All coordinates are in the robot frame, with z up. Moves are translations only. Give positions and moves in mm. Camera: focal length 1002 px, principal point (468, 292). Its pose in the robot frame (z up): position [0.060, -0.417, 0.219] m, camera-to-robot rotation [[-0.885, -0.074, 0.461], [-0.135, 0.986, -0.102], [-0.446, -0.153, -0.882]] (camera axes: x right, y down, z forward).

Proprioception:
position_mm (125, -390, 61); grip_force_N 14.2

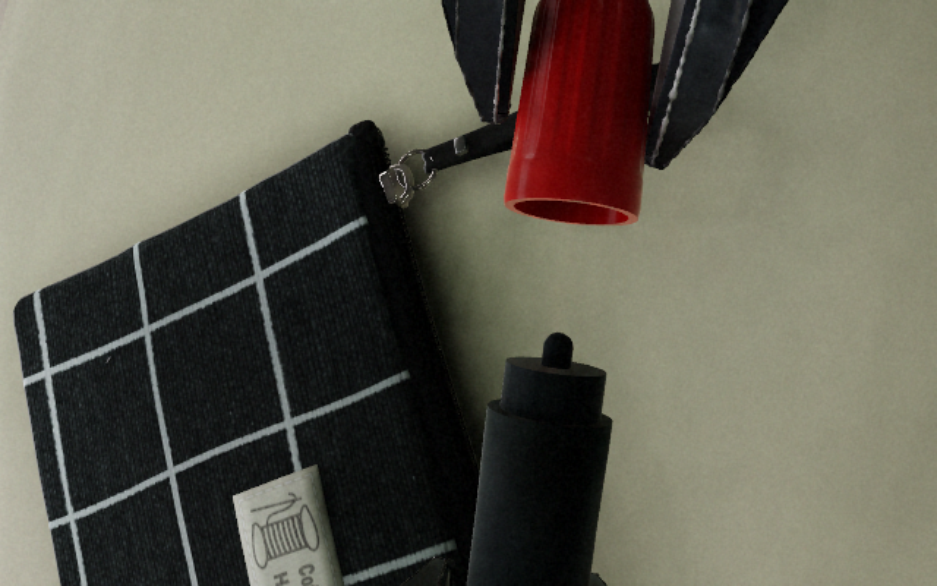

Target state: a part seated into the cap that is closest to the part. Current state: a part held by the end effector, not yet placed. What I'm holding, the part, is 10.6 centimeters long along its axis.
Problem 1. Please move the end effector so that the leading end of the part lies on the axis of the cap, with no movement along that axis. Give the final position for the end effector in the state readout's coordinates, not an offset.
(123, -390, 68)
